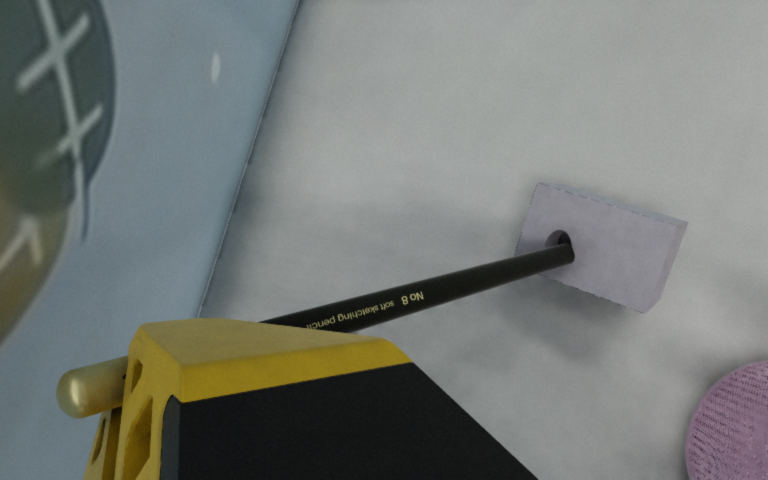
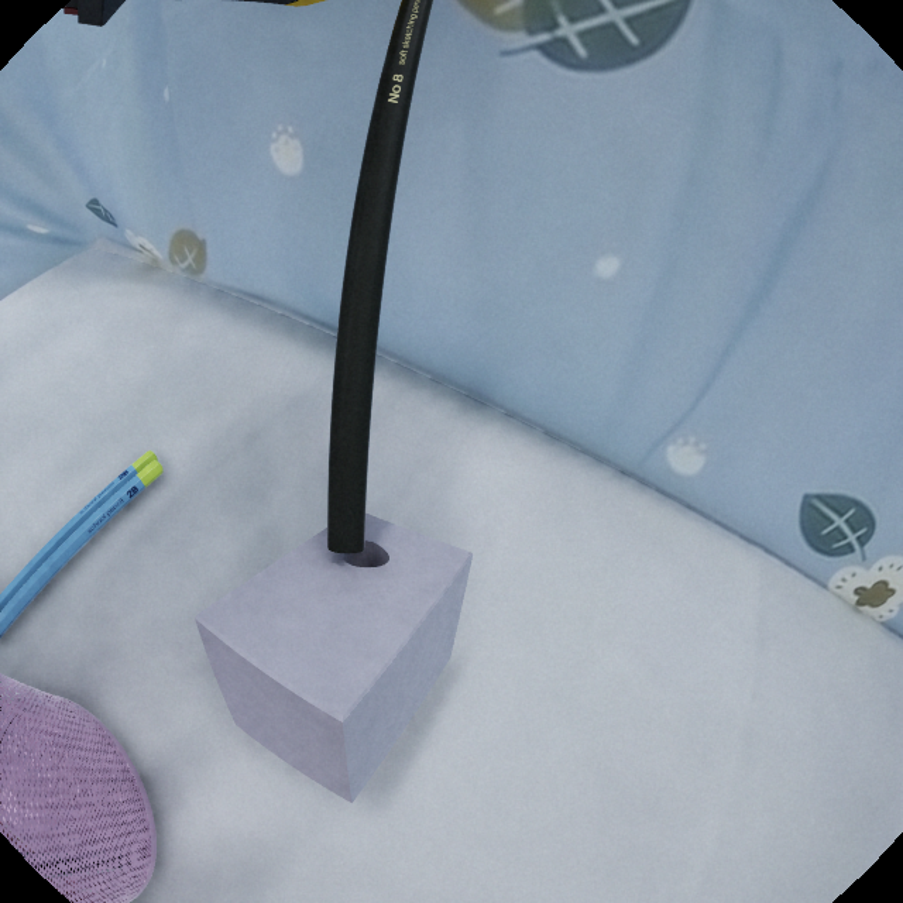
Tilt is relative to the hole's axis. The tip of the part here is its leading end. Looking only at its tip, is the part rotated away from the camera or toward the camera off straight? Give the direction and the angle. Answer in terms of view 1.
Toward the camera, 10°
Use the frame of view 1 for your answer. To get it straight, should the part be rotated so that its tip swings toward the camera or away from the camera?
Away from the camera
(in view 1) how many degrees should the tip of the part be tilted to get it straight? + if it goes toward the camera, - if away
-10°
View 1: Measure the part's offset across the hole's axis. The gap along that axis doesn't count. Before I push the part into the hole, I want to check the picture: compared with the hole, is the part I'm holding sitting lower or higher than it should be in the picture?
lower
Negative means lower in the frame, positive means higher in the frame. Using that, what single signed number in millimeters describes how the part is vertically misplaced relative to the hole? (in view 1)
-4.1 mm
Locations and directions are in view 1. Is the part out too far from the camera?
No
